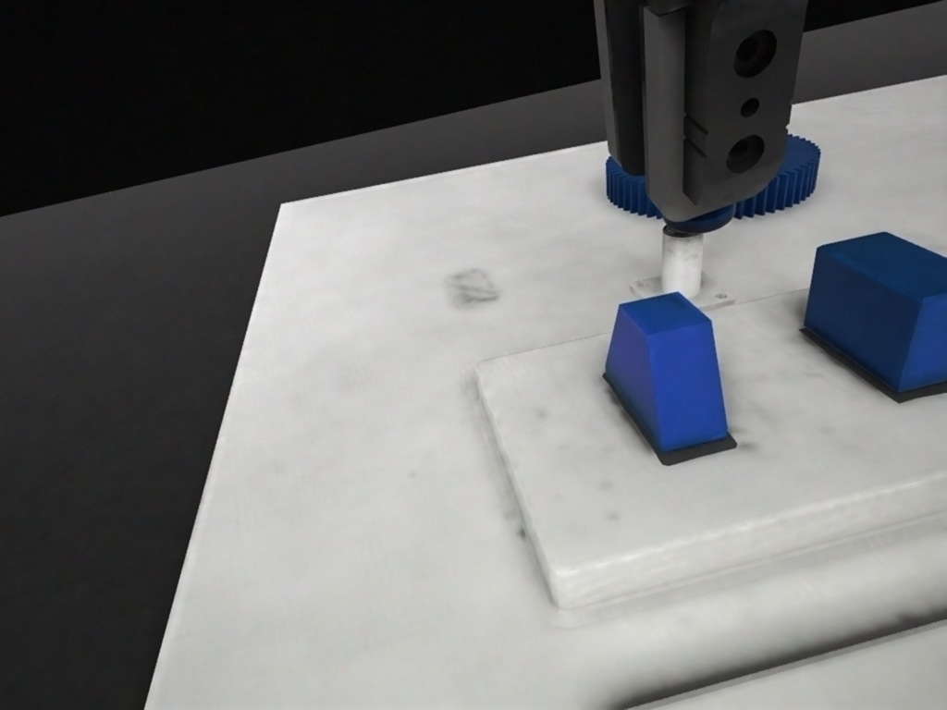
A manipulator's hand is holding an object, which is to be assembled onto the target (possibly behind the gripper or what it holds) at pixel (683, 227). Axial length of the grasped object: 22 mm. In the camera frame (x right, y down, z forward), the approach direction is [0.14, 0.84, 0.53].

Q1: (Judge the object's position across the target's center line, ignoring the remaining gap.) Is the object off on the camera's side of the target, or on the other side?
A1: the other side
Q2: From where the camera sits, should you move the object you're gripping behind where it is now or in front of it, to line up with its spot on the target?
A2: In front
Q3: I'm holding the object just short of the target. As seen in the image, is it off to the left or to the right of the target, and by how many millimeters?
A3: To the right, 3 mm
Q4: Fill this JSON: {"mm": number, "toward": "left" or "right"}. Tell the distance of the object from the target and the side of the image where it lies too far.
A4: {"mm": 3, "toward": "right"}
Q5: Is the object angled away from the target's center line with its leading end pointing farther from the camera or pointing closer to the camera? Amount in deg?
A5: Farther, 15 deg
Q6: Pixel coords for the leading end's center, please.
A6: (698, 213)
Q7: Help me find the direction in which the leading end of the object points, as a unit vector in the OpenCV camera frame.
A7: [0.24, 0.67, 0.70]
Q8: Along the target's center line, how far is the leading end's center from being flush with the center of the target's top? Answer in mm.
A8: 2 mm
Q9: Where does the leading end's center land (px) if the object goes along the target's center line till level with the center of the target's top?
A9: (697, 223)
